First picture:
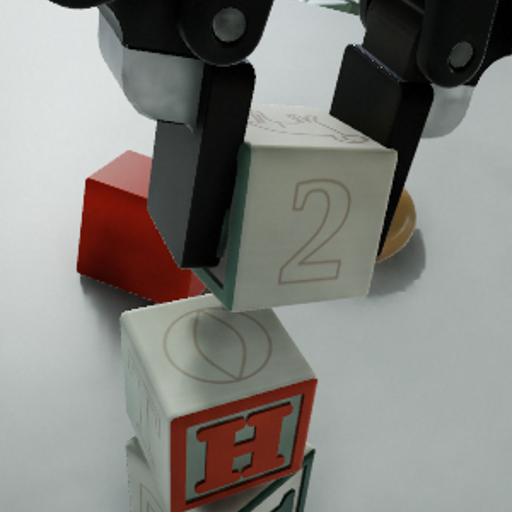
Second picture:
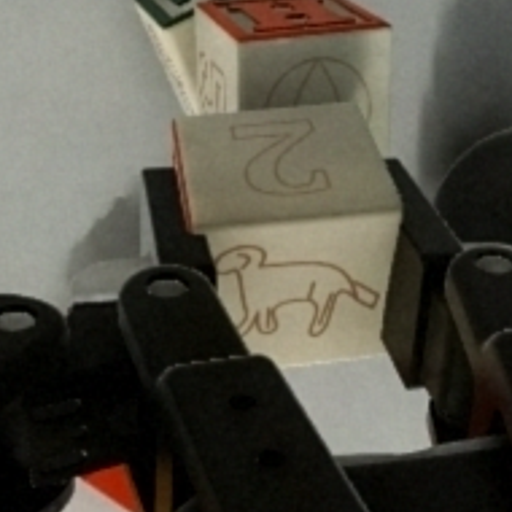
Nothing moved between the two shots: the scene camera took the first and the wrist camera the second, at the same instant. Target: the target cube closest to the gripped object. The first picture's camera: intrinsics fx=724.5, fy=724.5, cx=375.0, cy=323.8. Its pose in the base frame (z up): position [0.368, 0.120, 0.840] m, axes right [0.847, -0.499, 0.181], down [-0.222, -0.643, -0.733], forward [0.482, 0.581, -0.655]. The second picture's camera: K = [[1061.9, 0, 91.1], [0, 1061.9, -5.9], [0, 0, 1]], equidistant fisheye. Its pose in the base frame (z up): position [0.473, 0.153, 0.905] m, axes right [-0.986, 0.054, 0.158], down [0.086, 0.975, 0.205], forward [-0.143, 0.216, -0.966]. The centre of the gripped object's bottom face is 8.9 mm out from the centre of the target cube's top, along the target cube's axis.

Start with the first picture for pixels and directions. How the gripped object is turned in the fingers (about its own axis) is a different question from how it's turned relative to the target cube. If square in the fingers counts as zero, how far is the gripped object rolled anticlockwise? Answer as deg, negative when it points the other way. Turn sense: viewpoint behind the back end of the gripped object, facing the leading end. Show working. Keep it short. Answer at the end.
Across its leading end, its midline runs from (195, 279) to (331, 267)
Square in the fingers, that would run from (193, 277) to (333, 268)
So it's rolled about 3° anticlockwise
So: +3
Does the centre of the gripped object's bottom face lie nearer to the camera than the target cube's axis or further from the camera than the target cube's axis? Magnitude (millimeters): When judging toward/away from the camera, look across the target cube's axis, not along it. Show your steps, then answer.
The first picture: leading end at (267, 272), target cube at (218, 343)
The second picture: leading end at (264, 181), target cube at (318, 115)
Let g be the gap along the axis, d the offset away from the first picture's camera, and s the offset to the right in the first picture
s ≈ 8.5 mm
In the first picture it looks 14.7 mm out along the axis: 0.72 g + 0.7 d - 0.03 s = 14.7
In the second picture it looks 14.4 mm across the axis (down is positive): 0.95 d + 0.32 s = 14.4
Solving: g = 8.8 mm, d = 12.3 mm
So: further, 12.3 mm
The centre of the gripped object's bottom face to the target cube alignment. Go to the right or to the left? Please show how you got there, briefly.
Leading end at (267, 272), target cube at (218, 343)
Gap along the axis ≈ 8.9 mm
Pushed straight on, it lands at (264, 305)
Its miss has a component of 42.5 px to the right
Scale that way ≈ 5.0 px/mm
Offset = 42.5 / 5.0 = 8.5 mm
So: left
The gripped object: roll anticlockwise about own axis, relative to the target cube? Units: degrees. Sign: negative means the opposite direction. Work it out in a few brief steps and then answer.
Across its leading end, its midline runs from (195, 279) to (331, 267)
Matched to the target cube, that would run from (194, 278) to (333, 268)
So it's rolled about 2° anticlockwise
So: +2
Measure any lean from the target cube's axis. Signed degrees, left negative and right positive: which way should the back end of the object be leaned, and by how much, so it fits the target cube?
-2°
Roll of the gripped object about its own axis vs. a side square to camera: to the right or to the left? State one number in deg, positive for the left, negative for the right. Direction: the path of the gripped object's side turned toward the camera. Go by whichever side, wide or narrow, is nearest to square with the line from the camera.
-31
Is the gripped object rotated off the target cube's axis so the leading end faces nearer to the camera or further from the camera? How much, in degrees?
nearer, 14°
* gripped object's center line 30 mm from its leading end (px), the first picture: (289, 125)
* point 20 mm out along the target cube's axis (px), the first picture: (222, 262)
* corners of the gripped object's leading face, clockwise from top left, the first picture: (166, 247), (297, 239), (370, 298), (228, 316)
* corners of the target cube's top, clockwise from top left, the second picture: (236, 39), (395, 22), (391, 184), (238, 206)
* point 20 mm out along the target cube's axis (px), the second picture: (361, 153)
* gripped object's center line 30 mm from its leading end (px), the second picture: (296, 295)
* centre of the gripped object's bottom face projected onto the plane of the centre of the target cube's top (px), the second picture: (248, 163)
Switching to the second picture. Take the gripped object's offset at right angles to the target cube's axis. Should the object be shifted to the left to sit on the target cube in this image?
No
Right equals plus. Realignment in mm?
12.6 mm
